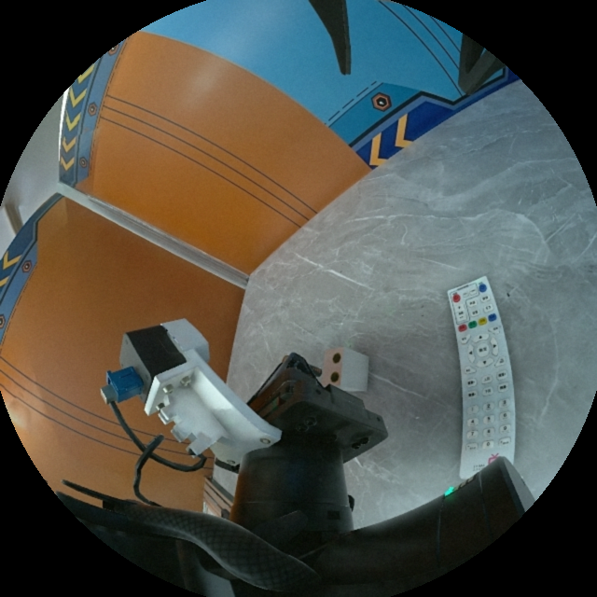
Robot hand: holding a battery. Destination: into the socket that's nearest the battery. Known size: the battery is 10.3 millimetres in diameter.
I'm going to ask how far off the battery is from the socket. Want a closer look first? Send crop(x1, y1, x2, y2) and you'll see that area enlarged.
crop(270, 320, 370, 420)
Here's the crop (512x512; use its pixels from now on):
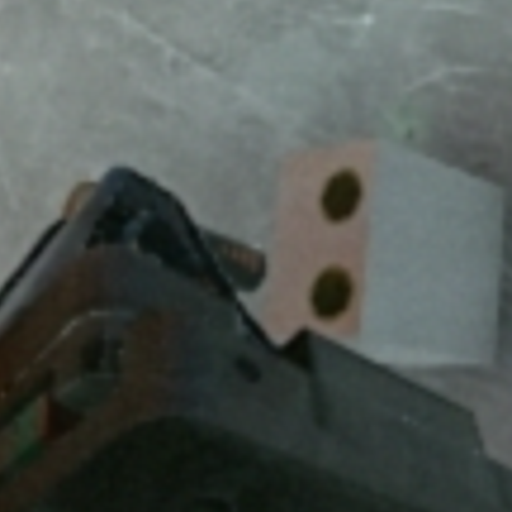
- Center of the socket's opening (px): (331, 293)
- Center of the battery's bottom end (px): (252, 271)
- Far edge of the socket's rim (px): (313, 289)
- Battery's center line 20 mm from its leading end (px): (176, 244)
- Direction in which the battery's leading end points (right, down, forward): [0.77, 0.45, 0.45]
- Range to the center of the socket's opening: 24.0 cm
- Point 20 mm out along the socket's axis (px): (265, 276)
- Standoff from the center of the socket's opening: 23.8 mm
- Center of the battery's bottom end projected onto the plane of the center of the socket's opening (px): (331, 292)
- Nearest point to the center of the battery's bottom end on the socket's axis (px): (252, 273)
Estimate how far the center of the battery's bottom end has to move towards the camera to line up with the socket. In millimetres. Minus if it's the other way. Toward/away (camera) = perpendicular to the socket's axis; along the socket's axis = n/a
+0.2
